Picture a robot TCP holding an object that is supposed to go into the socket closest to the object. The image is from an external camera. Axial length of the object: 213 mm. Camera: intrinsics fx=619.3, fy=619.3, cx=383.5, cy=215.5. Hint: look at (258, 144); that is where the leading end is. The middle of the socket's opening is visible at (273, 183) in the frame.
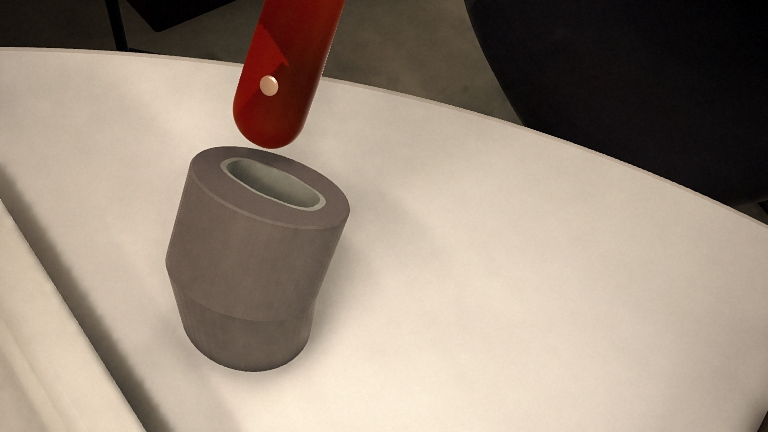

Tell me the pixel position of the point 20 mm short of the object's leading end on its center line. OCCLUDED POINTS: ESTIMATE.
(283, 67)
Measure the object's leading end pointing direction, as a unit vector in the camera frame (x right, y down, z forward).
[-0.36, 0.84, 0.39]
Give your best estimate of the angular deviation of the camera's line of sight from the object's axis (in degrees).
69°
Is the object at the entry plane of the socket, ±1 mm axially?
no
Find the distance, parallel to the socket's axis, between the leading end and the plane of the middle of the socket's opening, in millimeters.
4 mm
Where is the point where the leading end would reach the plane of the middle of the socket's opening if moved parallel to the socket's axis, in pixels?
(254, 160)
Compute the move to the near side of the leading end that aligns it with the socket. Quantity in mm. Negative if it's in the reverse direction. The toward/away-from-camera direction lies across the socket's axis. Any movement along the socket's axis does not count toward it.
+10
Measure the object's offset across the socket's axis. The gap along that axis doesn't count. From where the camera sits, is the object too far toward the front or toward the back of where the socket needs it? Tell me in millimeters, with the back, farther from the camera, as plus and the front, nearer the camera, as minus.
+10 mm
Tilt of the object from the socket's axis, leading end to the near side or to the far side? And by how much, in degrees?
0°
